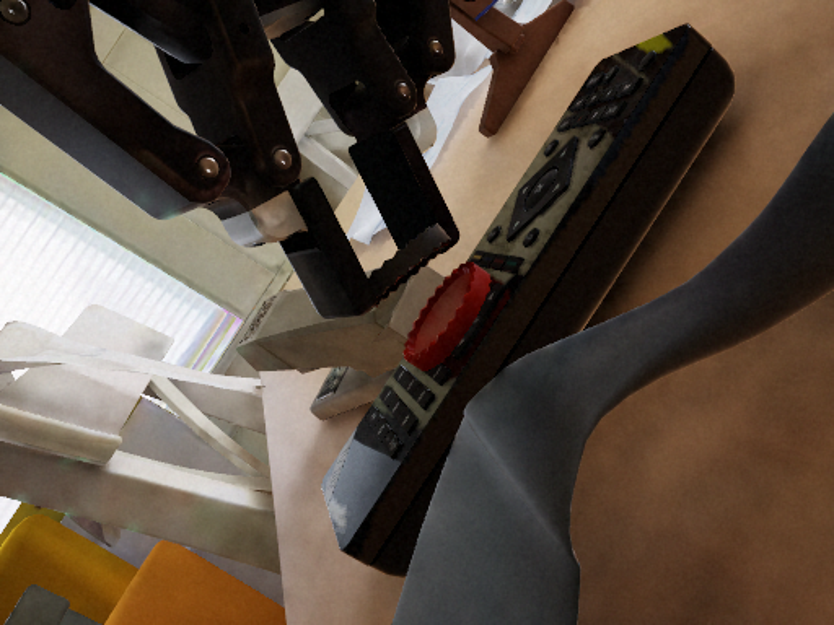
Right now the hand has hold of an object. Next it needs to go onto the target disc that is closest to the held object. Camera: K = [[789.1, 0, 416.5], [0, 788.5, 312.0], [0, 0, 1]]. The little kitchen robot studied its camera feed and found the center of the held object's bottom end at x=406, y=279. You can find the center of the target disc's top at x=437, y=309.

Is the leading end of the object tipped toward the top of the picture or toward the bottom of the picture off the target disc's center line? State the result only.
down
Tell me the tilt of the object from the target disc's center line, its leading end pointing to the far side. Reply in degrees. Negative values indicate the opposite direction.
-16
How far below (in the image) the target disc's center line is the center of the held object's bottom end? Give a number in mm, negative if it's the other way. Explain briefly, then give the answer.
Leading end at x=406, y=279, target disc at x=437, y=309
Gap along the axis ≈ 11.5 mm
Pushed straight on, it lands at x=439, y=301
Its miss has a component of 8.4 px toward the top of the picture
Scale that way ≈ 3.57 px/mm
Offset = 8.4 / 3.57 = 2.4 mm
Answer: -2.4
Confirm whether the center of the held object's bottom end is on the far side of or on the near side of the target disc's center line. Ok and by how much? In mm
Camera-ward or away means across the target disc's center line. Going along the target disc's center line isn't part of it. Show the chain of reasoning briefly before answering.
Leading end at x=406, y=279, target disc at x=437, y=309
Gap along the axis ≈ 11.5 mm
Pushed straight on, it lands at x=439, y=301
Its miss has a component of 2.6 px to the far side
Scale that way ≈ 0.94 px/mm
Offset = 2.6 / 0.94 = 2.8 mm
Answer: far side, 2.8 mm
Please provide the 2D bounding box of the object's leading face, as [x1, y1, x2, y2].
[360, 241, 452, 316]
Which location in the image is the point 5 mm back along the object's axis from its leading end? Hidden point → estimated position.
x=395, y=265
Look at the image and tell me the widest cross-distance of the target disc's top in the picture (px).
118 px
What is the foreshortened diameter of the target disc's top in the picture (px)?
31 px
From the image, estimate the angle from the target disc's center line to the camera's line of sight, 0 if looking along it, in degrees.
75°
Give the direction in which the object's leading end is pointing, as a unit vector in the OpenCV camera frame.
[0.63, 0.77, -0.02]
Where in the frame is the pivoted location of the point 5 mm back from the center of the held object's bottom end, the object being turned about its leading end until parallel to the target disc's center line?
x=392, y=269
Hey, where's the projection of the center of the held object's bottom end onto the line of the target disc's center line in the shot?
x=403, y=287
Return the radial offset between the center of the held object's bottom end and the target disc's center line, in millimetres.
3.6 mm
